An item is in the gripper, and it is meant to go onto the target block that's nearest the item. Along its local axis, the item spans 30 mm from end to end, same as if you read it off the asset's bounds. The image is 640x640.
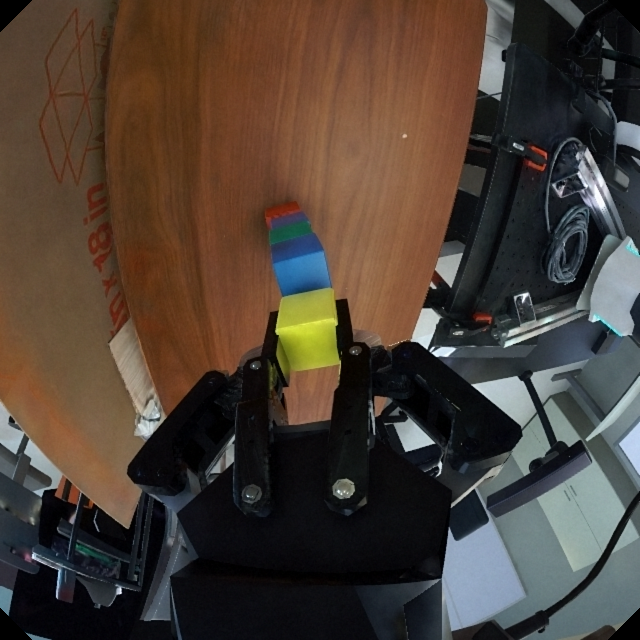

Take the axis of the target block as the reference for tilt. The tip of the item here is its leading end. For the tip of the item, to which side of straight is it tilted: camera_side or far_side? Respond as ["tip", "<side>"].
["tip", "far_side"]
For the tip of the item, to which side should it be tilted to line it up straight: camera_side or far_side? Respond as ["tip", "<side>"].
["tip", "camera_side"]
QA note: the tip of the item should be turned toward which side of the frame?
Left
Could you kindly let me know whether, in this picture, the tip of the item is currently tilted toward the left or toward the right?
The tip is tilted toward the right.
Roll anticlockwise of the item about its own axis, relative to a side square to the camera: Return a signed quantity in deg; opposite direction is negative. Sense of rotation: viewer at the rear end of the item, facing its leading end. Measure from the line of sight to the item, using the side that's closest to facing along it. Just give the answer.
15
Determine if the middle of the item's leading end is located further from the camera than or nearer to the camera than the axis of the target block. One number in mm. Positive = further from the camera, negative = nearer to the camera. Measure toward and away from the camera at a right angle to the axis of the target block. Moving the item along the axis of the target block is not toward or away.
0.6
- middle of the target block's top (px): (310, 302)
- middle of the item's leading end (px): (312, 312)
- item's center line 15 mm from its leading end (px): (312, 329)
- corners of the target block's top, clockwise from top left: (271, 264), (324, 249), (342, 333), (298, 346)
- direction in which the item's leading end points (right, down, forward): [-0.01, -0.58, 0.81]
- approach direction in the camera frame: [-0.19, -0.58, 0.79]
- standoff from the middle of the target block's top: 9.6 mm
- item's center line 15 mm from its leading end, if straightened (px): (317, 329)
